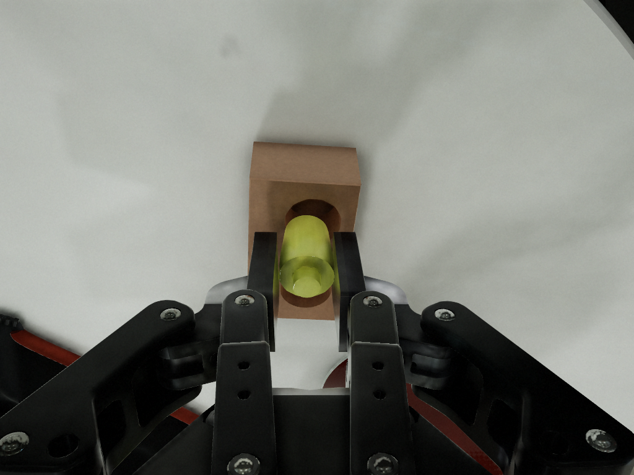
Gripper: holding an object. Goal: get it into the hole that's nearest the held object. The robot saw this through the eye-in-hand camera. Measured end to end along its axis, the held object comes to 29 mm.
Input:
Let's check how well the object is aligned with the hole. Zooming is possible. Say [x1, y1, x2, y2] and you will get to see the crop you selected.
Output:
[230, 180, 370, 320]
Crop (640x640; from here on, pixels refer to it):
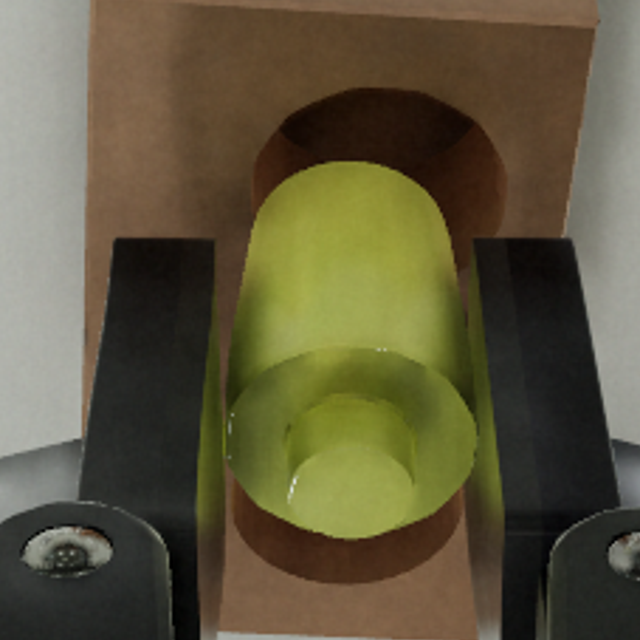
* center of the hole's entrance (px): [378, 194]
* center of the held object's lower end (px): [349, 238]
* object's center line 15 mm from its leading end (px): [350, 363]
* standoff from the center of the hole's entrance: 2.5 mm
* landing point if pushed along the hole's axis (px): [348, 219]
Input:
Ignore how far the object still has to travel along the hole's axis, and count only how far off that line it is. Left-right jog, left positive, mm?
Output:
-2.4 mm
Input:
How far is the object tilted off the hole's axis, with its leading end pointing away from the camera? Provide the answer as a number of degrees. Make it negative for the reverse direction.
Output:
0.9
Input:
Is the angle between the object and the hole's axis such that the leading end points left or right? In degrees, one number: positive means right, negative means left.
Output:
0.4
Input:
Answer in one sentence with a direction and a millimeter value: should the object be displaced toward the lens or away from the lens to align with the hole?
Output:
It should be displaced 2.4 mm toward the lens.
